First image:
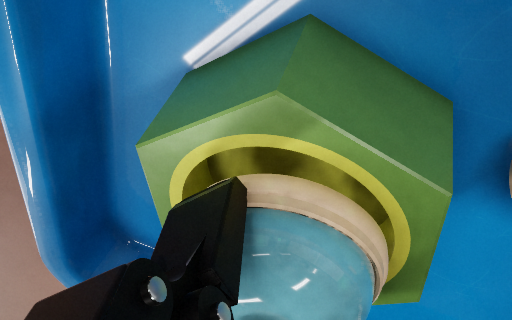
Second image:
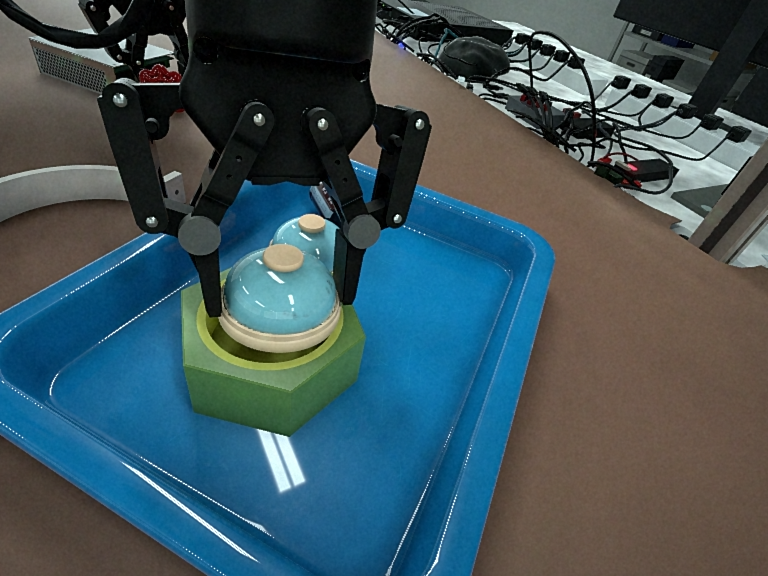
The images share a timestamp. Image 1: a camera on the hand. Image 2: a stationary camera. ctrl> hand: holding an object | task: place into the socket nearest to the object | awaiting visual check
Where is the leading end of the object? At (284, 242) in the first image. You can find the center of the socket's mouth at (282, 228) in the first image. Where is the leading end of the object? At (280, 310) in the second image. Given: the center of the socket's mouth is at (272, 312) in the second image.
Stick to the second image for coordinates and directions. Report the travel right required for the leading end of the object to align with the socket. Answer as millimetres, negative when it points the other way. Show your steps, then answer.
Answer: Leading end at (280, 310), socket at (272, 312)
Gap along the axis ≈ 2.4 mm
Pushed straight in, it lands at (280, 313)
Its miss has a component of 7.5 px right
Scale that way ≈ 1.8 px/mm
Offset = 7.5 / 1.8 = 4.2 mm
So: -4.2
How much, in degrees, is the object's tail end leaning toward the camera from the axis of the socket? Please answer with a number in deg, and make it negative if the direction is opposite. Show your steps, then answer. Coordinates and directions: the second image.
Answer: If it were straight, the object would be seen about 44° from end-on
It's seen about 48° from end-on
Its tail end leans 48 - 44 = 4° away from the camera, so its leading end points toward the camera
So: -4
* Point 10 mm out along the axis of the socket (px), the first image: (275, 252)
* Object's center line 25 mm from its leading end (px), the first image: (269, 310)
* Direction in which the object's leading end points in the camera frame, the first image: [0.22, -0.69, 0.69]
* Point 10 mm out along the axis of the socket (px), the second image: (272, 300)
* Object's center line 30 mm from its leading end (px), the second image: (282, 268)
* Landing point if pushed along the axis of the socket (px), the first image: (285, 236)
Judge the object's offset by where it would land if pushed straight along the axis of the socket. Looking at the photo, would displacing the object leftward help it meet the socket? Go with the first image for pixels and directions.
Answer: Yes
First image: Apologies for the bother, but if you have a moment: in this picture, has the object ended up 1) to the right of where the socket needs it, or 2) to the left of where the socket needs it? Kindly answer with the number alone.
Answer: 1
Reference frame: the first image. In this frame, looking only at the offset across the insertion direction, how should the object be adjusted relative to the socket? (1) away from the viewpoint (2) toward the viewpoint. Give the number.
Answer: 2
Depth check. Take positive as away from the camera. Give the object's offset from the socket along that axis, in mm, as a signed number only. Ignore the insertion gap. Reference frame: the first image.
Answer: +3.8
